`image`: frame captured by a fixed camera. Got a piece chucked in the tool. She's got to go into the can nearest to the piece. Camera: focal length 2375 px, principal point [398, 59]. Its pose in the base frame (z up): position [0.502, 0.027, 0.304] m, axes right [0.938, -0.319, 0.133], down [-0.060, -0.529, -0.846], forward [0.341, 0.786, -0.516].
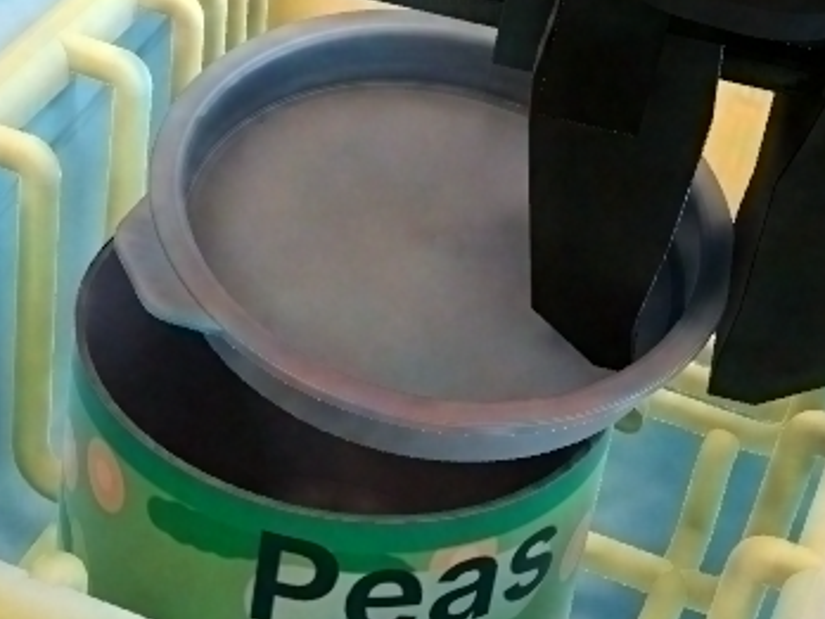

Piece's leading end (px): [431, 261]
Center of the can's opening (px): [350, 331]
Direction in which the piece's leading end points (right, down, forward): [-0.15, 0.75, 0.64]
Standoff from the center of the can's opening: 1.0 cm
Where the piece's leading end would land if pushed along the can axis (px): [418, 334]

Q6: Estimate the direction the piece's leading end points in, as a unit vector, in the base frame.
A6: [0.03, 0.16, -0.99]

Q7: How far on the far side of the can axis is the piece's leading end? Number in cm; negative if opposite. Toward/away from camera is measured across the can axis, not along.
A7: +0.2

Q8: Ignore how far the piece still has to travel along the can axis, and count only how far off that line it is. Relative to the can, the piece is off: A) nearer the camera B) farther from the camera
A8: B

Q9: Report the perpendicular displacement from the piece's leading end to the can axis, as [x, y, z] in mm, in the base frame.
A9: [-7.8, 1.7, 0.0]

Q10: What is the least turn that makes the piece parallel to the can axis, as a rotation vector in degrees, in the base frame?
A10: [-9, 2, 0]

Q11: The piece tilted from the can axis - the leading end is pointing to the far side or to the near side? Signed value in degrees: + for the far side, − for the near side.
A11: +9

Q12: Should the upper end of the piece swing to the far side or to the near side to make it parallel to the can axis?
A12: Far side

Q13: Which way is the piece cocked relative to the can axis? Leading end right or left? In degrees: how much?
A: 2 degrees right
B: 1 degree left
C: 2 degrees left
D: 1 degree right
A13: C

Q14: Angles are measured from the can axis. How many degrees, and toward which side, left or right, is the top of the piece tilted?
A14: 2 degrees, right

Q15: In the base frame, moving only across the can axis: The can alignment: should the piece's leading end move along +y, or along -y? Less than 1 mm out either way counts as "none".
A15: +y
